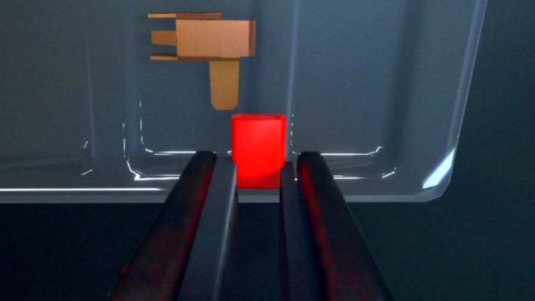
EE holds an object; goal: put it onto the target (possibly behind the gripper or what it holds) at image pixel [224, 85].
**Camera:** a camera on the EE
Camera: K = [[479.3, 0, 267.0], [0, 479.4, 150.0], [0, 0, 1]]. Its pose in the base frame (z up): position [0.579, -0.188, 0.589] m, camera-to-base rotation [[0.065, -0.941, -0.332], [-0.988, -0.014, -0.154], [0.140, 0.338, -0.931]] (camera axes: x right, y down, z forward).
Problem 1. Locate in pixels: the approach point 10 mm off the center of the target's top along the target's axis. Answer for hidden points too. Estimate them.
x=228, y=101
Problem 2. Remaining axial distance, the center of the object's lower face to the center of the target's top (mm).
Can't tell exactly when looking along the axis: probably 0 to 9 mm. A look from the side would settle it.
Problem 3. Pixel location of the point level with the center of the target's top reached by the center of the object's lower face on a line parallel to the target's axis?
x=255, y=139
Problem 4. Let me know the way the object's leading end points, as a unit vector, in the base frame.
[-0.03, -0.14, -0.99]
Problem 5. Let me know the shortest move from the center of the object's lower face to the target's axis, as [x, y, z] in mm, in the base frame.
[8.7, 5.4, 0.0]
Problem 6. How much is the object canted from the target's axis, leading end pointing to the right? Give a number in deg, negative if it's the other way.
6.9
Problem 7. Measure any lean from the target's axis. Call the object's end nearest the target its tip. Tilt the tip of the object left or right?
Left
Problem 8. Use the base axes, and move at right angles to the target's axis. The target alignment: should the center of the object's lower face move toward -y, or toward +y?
+y
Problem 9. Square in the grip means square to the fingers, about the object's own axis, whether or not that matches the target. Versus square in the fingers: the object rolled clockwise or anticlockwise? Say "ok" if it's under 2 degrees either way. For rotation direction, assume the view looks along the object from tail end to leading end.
ok
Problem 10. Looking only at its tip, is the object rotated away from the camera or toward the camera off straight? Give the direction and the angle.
Away from the camera, 4.6°
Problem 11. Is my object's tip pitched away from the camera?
Yes.
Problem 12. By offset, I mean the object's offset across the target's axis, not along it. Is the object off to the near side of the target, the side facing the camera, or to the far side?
far
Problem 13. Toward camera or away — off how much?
10.0 mm away from the camera.
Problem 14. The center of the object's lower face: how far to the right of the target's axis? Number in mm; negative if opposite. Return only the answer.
2.1
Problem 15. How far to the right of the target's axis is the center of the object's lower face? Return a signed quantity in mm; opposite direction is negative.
2.1
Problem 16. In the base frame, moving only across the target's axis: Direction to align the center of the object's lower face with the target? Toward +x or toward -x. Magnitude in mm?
8.7 mm +x
